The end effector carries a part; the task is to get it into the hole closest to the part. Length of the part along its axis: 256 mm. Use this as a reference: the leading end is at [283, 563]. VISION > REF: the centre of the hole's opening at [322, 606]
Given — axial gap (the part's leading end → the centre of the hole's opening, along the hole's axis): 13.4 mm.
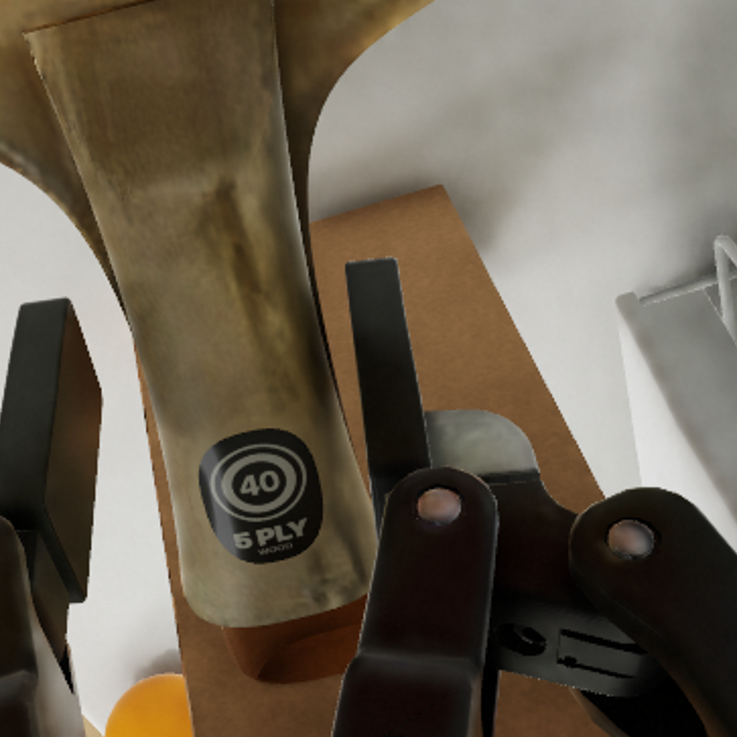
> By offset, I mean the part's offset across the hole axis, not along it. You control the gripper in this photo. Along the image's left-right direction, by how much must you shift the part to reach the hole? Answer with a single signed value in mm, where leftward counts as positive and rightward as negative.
-3.9 mm
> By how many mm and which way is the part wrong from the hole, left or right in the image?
3.9 mm left
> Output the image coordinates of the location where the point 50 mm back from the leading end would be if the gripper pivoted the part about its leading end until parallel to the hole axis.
[206, 342]
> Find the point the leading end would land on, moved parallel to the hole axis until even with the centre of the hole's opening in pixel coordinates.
[300, 612]
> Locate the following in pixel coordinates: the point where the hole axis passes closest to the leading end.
[306, 557]
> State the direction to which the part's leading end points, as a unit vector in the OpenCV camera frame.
[0.20, 0.77, 0.60]
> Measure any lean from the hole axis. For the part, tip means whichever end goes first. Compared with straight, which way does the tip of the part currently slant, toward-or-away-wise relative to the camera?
Toward the camera
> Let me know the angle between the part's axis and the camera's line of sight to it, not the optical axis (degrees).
41.2 degrees
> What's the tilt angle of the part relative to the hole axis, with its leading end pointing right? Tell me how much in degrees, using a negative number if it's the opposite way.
-5.0
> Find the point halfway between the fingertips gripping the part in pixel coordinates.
[216, 322]
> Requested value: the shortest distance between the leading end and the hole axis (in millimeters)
3.9 mm
